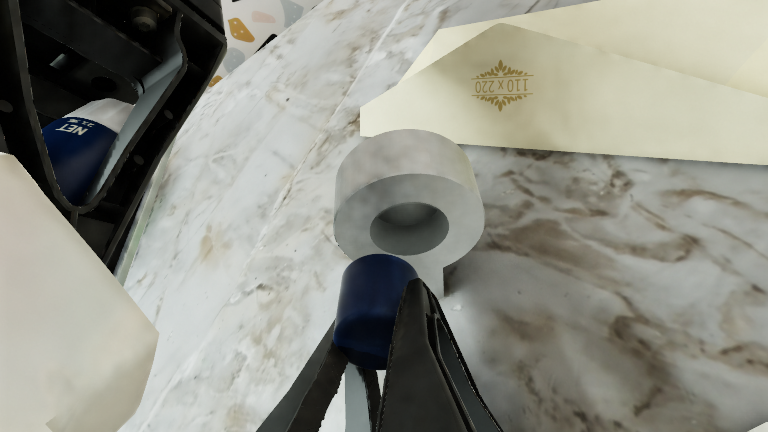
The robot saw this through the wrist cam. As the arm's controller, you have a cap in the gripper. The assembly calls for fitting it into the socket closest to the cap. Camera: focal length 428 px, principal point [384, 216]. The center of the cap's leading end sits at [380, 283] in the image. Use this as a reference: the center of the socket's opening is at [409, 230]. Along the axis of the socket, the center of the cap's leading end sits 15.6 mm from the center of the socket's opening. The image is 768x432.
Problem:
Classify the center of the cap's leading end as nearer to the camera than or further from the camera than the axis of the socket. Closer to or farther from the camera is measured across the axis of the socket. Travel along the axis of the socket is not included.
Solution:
further

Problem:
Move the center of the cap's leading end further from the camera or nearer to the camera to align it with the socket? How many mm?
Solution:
nearer, 7.7 mm

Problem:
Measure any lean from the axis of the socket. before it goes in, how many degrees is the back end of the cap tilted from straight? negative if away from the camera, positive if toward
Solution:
+11°

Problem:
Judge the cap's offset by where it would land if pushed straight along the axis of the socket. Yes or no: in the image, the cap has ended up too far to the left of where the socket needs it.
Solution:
Yes

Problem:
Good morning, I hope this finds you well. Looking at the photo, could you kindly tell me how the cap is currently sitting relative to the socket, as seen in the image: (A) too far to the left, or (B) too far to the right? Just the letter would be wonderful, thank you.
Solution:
A
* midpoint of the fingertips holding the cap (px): [384, 306]
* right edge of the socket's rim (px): [449, 227]
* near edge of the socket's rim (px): [408, 202]
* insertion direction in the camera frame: [-0.04, -0.72, 0.70]
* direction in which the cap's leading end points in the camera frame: [0.03, -0.57, 0.82]
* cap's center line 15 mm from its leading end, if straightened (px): [382, 323]
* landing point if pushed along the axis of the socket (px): [378, 247]
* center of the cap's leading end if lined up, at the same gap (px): [413, 266]
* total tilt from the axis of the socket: 12°
